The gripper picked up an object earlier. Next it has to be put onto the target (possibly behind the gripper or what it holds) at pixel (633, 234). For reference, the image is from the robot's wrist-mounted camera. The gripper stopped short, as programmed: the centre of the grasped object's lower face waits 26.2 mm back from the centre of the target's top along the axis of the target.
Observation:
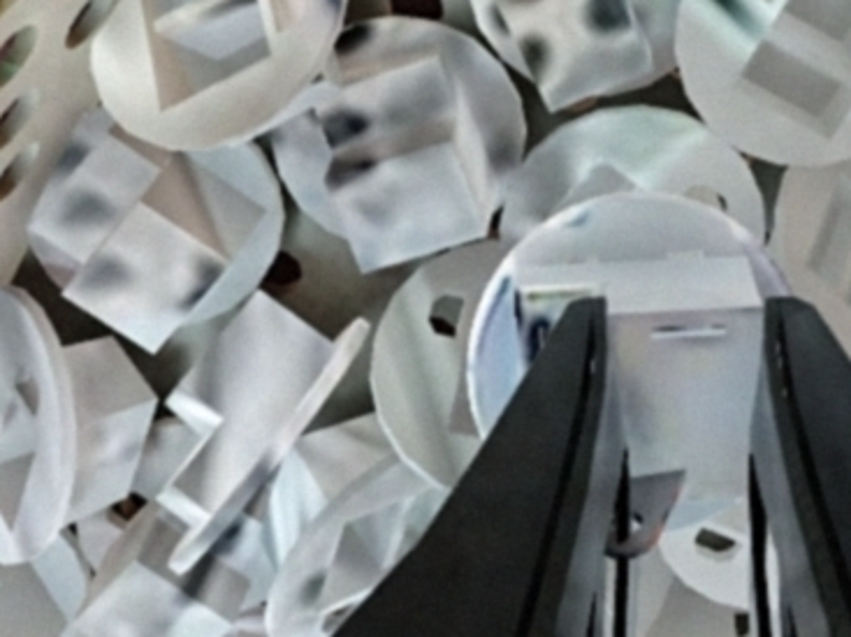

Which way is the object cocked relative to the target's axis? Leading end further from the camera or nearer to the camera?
further
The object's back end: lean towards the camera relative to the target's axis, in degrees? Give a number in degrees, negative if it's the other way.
15
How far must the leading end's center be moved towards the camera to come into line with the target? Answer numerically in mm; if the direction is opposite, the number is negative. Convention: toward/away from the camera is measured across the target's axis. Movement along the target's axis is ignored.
-2.1
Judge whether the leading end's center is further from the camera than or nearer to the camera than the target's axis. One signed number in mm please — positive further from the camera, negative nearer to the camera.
-2.1
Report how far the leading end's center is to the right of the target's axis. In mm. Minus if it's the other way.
-0.6
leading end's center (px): (637, 354)
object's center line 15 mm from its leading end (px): (644, 424)
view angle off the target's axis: 31°
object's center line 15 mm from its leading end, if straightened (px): (646, 465)
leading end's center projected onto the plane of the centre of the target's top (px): (628, 220)
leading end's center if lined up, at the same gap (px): (644, 372)
